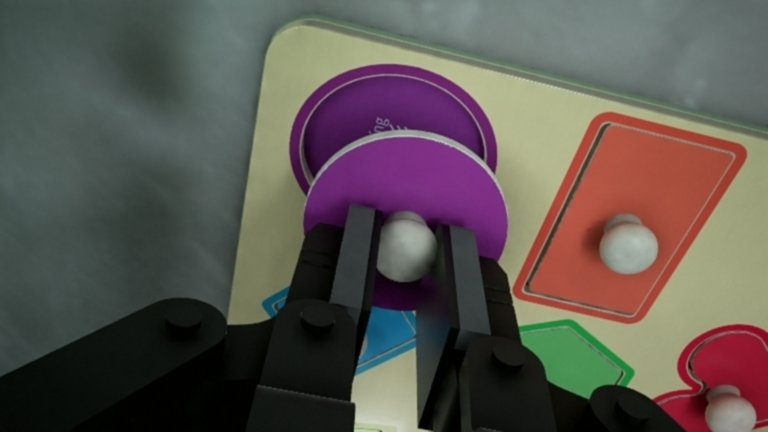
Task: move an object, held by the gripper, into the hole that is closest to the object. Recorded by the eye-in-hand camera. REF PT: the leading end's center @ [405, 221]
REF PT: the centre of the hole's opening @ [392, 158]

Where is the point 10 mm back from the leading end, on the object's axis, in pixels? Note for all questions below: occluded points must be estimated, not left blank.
[404, 247]
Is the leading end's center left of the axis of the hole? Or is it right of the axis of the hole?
Right
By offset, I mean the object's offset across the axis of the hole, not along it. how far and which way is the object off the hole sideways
4 mm right
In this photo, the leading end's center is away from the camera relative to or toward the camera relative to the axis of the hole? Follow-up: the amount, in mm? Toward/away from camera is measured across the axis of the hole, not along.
Toward, 1 mm
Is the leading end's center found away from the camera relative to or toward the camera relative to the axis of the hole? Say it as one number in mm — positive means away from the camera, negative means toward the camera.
-1
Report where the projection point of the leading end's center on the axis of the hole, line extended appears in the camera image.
[384, 221]
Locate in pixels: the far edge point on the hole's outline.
[384, 230]
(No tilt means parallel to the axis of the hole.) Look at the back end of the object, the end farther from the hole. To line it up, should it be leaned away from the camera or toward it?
Away
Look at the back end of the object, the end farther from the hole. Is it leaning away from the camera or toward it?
Toward it
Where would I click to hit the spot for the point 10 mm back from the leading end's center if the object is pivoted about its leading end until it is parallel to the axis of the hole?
[402, 252]
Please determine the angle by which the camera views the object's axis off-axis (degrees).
31.2°
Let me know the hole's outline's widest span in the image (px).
184 px
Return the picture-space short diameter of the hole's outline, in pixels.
153 px
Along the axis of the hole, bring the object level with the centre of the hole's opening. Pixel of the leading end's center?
[411, 158]
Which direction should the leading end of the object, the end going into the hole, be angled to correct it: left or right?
right
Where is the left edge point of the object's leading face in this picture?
[304, 212]
